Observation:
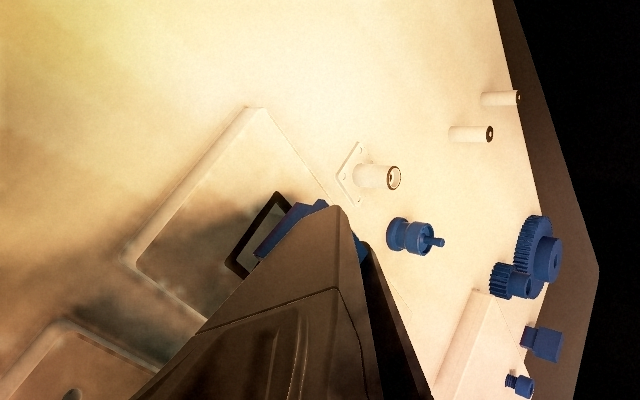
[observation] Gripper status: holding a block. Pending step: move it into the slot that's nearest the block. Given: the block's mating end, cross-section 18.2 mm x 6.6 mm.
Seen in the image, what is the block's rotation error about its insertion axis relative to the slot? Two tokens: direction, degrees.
clockwise 3
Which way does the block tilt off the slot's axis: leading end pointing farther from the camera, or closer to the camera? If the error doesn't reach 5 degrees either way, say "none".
farther
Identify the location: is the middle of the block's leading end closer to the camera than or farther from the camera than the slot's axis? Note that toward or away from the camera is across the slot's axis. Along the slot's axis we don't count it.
farther
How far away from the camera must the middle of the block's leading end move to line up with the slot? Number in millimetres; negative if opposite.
-2
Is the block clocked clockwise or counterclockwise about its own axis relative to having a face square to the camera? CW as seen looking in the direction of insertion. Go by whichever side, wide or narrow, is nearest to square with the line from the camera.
clockwise
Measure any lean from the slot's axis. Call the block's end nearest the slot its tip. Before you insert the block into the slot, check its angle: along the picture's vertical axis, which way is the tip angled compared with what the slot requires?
Up
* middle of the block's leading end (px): [282, 235]
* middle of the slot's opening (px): [264, 237]
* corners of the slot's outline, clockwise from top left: [276, 201], [290, 217], [252, 275], [235, 259]
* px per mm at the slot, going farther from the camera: 2.8
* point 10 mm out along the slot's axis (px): [289, 244]
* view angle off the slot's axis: 41 degrees
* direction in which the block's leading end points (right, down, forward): [-0.62, -0.12, 0.78]
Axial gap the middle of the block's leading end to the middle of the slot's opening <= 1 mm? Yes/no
no
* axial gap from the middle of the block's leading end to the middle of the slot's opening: 5 mm
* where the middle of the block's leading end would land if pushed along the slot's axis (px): [271, 232]
